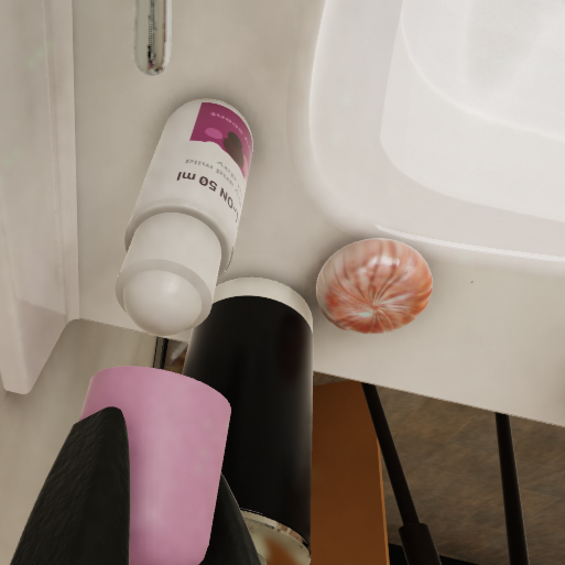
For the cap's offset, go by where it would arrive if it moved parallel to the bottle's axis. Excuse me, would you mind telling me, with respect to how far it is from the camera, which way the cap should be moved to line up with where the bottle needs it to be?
Farther from the camera

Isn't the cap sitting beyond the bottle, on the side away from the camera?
No

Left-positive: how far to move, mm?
6.5 mm

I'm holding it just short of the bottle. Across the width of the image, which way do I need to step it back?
To the left.

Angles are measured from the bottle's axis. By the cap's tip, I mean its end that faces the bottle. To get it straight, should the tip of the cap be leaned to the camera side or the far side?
Lean it 14° to the far side.

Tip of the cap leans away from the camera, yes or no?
No

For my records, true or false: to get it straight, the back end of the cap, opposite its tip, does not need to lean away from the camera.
True
